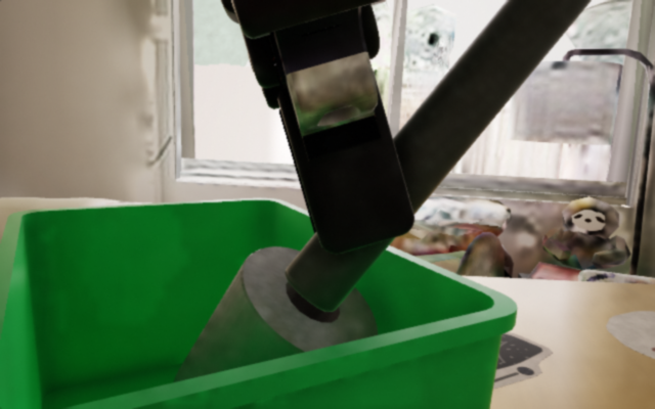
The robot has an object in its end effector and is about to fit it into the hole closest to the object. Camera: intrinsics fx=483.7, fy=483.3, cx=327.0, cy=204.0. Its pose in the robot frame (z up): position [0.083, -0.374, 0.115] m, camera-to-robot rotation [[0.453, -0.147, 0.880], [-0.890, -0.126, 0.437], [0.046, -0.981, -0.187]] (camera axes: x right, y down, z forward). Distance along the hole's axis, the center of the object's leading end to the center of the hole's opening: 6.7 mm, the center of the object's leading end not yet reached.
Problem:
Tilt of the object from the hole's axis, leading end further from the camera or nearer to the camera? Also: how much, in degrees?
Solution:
Nearer, 22°
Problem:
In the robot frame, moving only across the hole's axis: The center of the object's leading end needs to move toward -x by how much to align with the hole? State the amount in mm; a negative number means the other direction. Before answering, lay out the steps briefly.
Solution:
Move to the right ≈ 2.1 mm, along [0.21, -0.83, -0.51]
Move further from the camera ≈ 10.1 mm, along [0.98, 0.18, 0.11]
x: 2.1 × 0.21 + 10.1 × 0.98 = 10.3 mm
=> -10.3
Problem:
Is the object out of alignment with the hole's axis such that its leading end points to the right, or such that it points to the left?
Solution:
Left
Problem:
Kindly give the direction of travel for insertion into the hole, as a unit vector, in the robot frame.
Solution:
[0.00, 0.52, -0.85]
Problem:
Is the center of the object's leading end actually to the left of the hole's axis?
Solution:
Yes
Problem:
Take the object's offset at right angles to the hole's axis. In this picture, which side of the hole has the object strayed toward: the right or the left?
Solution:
It has strayed toward the left.
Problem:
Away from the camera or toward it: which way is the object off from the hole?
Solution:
toward
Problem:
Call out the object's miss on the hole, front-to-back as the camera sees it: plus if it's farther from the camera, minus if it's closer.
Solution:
-10.1 mm
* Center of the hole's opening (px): [313, 298]
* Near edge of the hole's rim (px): [302, 313]
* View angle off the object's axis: 79°
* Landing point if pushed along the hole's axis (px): [293, 312]
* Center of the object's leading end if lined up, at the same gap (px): [325, 281]
